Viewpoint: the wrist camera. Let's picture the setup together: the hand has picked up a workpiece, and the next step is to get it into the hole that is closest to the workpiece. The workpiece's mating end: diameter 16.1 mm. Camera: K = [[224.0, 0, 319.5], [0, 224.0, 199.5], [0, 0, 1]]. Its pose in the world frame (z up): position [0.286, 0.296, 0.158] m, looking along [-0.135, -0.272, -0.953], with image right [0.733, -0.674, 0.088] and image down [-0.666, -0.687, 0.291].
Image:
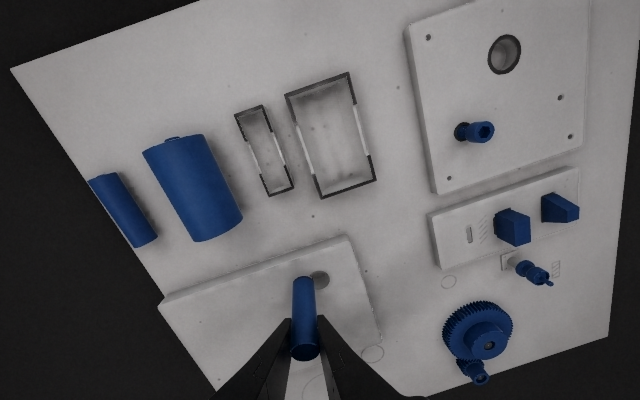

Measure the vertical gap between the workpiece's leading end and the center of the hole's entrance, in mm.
3.0
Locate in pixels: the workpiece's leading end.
(303, 283)
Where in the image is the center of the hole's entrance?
(318, 280)
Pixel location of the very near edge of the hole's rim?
(318, 270)
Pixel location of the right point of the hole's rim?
(329, 279)
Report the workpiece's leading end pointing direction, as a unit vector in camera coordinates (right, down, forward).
[-0.09, -0.41, 0.91]
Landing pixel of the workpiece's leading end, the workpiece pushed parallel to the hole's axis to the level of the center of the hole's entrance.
(303, 281)
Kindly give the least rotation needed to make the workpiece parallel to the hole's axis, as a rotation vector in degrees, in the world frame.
[-5, 5, 0]
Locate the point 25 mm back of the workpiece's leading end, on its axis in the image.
(304, 313)
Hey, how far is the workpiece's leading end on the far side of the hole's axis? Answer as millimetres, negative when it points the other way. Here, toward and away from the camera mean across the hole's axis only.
-0.7
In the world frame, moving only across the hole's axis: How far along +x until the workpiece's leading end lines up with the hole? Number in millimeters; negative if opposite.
8.6
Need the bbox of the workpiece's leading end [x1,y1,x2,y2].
[292, 275, 314, 291]
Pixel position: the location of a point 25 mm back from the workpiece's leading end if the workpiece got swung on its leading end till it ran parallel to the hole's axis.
(304, 309)
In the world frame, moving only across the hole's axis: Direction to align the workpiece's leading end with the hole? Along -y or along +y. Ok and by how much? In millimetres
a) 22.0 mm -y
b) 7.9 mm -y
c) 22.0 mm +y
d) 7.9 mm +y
b
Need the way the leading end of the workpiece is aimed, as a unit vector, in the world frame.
[0.08, 0.09, -0.99]
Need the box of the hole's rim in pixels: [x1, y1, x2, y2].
[307, 270, 329, 289]
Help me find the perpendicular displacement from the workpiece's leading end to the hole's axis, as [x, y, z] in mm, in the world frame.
[8.6, -7.9, 0.0]
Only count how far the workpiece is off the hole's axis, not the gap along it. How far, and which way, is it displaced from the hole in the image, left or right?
11.7 mm left
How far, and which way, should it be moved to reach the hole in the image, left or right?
11.7 mm right
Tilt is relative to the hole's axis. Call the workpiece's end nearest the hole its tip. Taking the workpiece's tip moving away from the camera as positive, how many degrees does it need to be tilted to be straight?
7°
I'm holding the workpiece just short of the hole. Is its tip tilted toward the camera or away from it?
Toward the camera.
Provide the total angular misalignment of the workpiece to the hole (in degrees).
7
